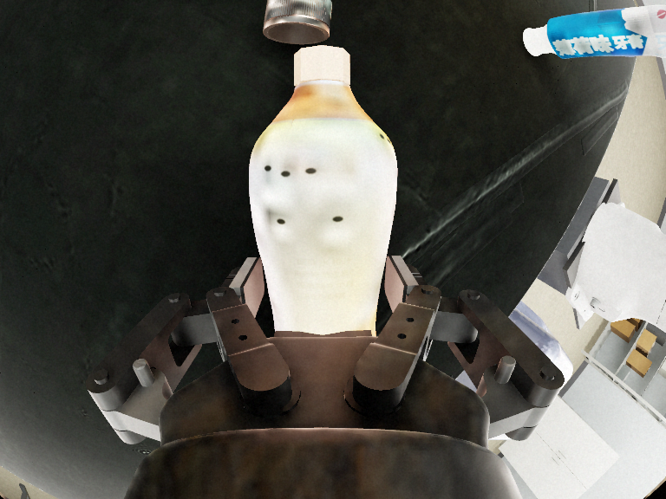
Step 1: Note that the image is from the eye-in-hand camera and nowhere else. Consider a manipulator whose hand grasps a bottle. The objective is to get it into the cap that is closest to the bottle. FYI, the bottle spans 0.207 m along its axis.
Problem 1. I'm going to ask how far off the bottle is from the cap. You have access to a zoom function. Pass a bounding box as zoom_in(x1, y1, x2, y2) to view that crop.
zoom_in(210, 0, 500, 290)
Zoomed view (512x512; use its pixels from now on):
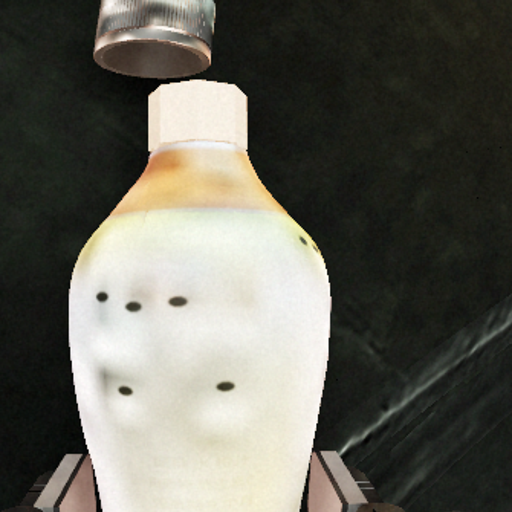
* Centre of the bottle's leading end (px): (197, 94)
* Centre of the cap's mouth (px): (151, 60)
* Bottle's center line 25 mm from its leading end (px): (197, 184)
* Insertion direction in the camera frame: [0.08, -0.93, -0.36]
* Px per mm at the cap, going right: 3.8
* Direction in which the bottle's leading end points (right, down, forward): [0.00, -0.94, -0.35]
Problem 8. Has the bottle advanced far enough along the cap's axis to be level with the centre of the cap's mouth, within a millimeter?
No
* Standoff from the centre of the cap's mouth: 10.4 mm
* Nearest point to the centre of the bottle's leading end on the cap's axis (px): (148, 94)
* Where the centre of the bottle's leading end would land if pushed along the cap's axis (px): (200, 59)
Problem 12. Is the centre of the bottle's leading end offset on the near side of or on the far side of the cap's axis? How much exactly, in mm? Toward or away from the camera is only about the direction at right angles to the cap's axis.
3.1 mm to the near side
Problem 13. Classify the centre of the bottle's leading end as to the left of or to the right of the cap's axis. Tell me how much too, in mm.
12.7 mm right
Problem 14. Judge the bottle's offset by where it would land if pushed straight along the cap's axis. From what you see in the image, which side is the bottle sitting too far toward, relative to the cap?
The right
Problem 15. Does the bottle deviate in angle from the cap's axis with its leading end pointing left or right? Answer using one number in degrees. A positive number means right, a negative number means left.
-5
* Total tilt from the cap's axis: 5°
